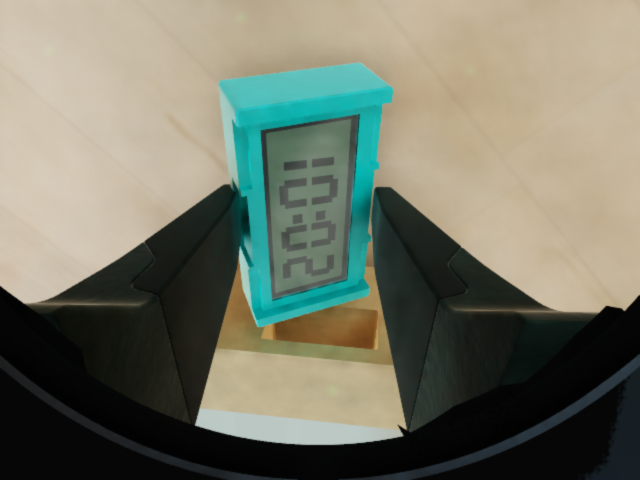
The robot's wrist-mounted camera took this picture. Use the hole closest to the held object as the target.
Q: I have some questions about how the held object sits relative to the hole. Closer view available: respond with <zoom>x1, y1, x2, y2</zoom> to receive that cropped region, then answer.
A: <zoom>90, 70, 480, 460</zoom>
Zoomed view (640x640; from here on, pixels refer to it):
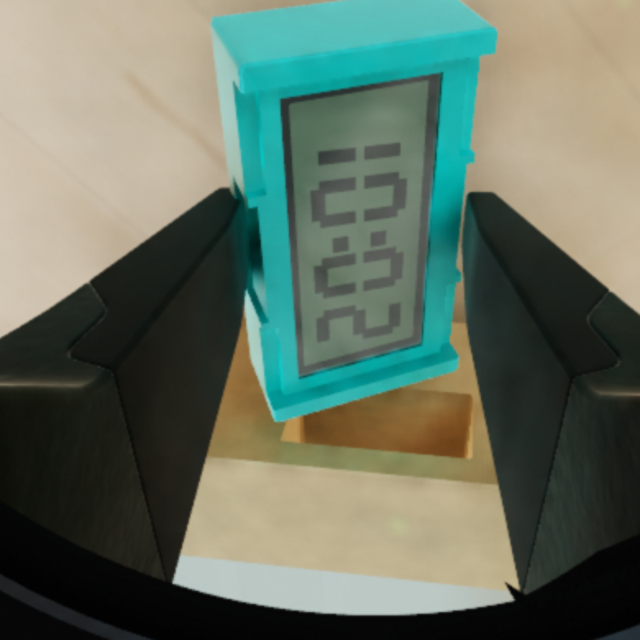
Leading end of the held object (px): [353, 365]
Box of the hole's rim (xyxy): [280, 379, 473, 459]
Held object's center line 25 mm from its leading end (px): [353, 253]
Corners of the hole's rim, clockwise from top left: [298, 379], [473, 394], [472, 459], [280, 440]
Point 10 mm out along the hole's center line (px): [381, 375]
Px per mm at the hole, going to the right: 5.4
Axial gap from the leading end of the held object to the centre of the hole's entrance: 12.8 mm
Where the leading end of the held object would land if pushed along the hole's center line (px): [353, 417]
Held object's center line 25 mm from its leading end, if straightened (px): [353, 244]
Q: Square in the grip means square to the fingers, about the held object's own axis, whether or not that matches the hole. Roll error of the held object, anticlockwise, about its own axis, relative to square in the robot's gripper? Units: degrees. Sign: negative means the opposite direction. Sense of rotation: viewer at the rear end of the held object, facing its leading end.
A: +22
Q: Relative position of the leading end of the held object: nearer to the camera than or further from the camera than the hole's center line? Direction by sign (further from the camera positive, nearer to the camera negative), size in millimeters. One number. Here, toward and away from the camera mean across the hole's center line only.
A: -0.4
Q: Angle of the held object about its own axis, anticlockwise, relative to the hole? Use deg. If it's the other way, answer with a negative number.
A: +28
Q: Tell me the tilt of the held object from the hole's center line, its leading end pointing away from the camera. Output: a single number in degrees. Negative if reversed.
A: +6
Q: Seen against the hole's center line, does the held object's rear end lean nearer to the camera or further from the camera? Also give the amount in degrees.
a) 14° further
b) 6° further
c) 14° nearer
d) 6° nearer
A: d
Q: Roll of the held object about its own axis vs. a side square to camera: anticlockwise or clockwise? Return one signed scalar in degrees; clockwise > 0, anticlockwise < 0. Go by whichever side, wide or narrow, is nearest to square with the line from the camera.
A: -20
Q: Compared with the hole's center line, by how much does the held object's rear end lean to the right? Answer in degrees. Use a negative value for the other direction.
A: 0
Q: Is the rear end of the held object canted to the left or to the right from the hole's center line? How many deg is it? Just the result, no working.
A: 0°
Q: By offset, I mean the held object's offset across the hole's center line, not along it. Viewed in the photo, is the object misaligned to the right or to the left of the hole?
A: Left
